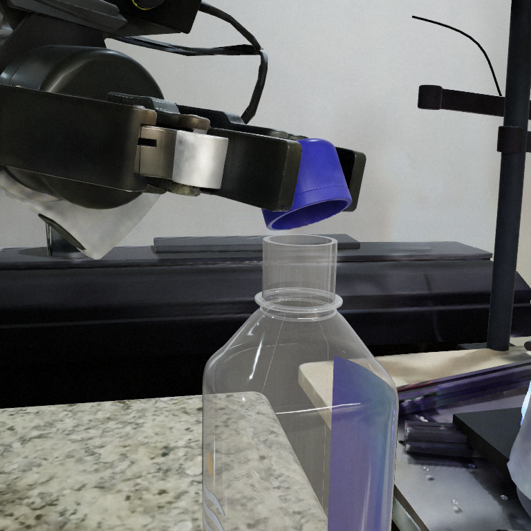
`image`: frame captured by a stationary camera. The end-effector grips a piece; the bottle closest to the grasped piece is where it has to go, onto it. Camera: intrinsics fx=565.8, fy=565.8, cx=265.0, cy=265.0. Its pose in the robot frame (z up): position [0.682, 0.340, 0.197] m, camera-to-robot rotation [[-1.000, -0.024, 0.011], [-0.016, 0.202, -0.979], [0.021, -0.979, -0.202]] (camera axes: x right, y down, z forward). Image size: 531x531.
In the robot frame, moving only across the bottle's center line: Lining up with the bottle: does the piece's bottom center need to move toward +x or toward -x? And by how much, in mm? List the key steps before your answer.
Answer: Move to the right ≈ -2.9 mm, along [-1.00, 0.06, 0.00]
Move away from the viewer ≈ 0.0 mm, along [-0.06, -1.00, 0.00]
x: -2.9 × -1.0 + 0.0 × -0.06 = 2.9 mm
Final answer: +x, 2.9 mm

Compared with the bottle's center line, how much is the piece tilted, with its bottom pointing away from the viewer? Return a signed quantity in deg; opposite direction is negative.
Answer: -20

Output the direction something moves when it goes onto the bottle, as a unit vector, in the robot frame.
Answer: [0.00, 0.00, -1.00]

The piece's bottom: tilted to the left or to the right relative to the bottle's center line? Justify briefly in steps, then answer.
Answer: Bottom at (309, 215)
10 mm back along its center line: (300, 187)
If it were straight, that would be at (310, 185)
The difference has a component of 9.6 px to the left
At about 2.99 px/mm, that's 9.6 / 2.99 = 3.2 mm
Its tail end leans asin(3.2 / 10) = 19° that way, so its bottom points to the right
Final answer: Right

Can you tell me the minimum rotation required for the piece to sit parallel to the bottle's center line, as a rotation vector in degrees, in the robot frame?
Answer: [-20, -18, 0]

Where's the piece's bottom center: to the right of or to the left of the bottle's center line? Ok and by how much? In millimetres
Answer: Right, 2.9 mm

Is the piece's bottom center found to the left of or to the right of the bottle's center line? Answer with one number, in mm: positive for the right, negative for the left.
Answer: 2.9

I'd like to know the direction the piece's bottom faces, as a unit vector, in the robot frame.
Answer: [-0.30, 0.34, -0.89]
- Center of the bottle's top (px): (300, 239)
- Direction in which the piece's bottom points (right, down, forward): [0.28, 0.95, -0.16]
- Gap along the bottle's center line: 8.3 mm
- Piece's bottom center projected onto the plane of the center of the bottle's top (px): (308, 239)
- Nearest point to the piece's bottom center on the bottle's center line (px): (301, 215)
